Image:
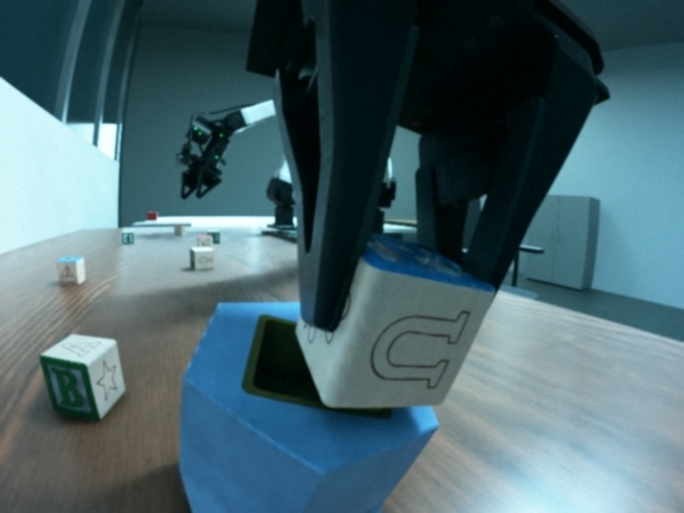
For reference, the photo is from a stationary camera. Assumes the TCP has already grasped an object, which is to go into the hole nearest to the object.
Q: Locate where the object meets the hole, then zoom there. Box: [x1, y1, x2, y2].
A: [140, 133, 520, 513]
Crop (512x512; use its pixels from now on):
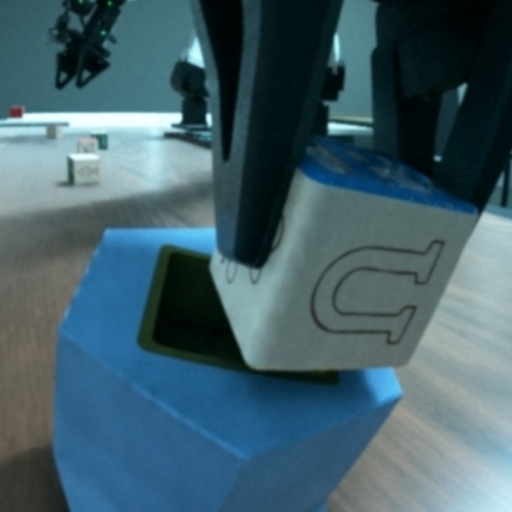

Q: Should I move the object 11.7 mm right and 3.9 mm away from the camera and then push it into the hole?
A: No. That move goes the wrong way. Tilt the object's rear end 3.8° towards the camera, pivoting on its leading end. Twist it 12.2° clockwise, as seen from its rear end. Shift the object 11.7 mm left and 3.9 mm away from the camera. Then guide it straight in.

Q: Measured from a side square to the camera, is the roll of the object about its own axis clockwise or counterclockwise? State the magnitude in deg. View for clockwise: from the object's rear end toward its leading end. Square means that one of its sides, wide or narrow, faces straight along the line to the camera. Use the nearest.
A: 32.8° counterclockwise

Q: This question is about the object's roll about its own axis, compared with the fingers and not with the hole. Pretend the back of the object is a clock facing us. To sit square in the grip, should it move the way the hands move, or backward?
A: It should move the way the hands move, 5.3°.

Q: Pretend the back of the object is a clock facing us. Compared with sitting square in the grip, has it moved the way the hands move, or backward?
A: It has moved backward, 5.3°.

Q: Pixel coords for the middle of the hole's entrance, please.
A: (239, 308)

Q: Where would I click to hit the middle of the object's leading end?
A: (303, 318)

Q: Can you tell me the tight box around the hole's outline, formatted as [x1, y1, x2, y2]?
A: [150, 249, 327, 376]

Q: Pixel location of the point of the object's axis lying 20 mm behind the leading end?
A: (340, 219)

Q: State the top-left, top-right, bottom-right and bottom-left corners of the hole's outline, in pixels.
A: (170, 249), (303, 281), (327, 376), (150, 343)

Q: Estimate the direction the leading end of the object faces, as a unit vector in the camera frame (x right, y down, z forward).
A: [-0.29, 0.93, 0.23]

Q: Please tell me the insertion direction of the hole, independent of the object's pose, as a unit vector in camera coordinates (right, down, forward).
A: [-0.30, 0.90, 0.30]

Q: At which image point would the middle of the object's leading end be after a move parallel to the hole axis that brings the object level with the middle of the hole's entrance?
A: (292, 341)
